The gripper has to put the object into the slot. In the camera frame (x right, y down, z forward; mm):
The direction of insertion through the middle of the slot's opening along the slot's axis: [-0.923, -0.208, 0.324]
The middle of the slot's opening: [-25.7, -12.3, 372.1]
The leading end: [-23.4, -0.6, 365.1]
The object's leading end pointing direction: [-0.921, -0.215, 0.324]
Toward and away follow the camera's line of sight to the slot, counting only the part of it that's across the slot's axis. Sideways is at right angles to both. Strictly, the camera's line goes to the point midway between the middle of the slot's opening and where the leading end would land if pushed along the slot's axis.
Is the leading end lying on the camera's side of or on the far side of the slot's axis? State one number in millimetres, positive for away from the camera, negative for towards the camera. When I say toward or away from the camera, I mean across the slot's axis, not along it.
-5.1
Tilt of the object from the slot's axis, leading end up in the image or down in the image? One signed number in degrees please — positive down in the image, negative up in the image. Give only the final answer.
0
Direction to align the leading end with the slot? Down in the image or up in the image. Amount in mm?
up, 10.9 mm
